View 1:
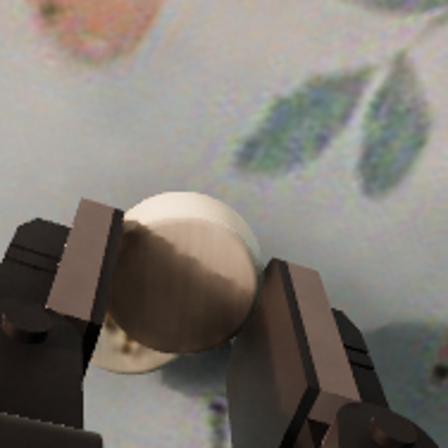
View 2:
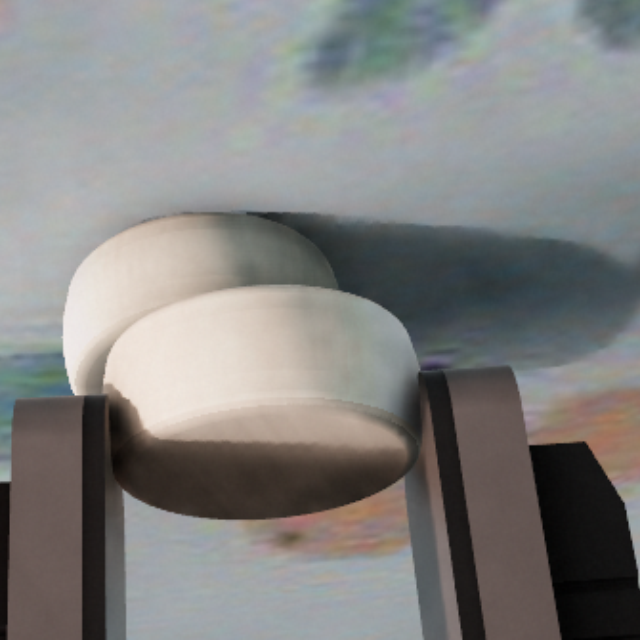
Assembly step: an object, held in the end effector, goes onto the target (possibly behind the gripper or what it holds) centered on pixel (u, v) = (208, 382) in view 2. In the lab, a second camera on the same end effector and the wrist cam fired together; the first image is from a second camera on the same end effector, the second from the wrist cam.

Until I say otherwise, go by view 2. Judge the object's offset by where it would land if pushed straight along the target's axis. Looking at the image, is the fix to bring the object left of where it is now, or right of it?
The fix is to bring it left.
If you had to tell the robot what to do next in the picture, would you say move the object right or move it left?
I'd say move it left.
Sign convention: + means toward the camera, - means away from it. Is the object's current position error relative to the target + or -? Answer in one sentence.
The error is +.
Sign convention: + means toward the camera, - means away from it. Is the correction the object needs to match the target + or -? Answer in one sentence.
The correction is -.
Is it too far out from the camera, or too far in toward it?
Too far in toward the camera, 13.0 mm.
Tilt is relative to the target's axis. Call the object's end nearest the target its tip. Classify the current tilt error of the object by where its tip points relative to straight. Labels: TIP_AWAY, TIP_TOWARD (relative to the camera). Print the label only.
TIP_TOWARD
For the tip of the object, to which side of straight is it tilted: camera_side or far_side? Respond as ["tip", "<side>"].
["tip", "camera_side"]
